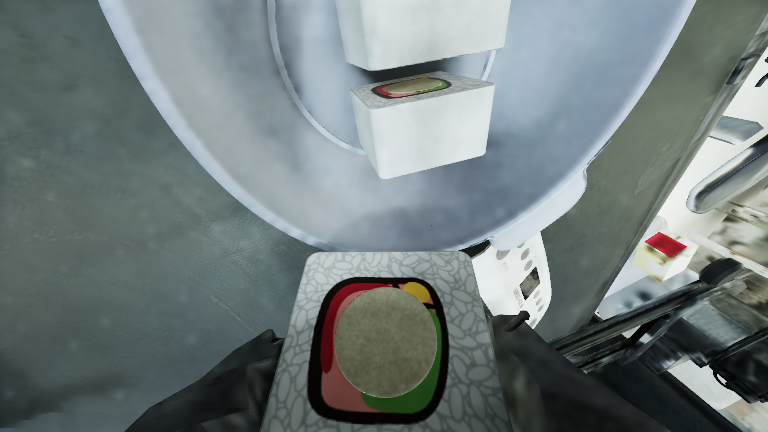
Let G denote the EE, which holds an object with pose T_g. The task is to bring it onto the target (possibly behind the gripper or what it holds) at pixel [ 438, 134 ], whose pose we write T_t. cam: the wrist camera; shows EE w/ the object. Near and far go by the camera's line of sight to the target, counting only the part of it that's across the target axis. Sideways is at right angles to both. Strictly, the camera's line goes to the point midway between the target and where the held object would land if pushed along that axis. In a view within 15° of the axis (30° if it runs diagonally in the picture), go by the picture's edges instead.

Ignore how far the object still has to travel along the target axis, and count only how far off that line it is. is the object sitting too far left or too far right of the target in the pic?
too far left

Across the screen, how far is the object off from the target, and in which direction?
23.5 mm to the left

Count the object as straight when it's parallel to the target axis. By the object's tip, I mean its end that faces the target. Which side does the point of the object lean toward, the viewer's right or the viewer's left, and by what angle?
The viewer's right, 20.8°
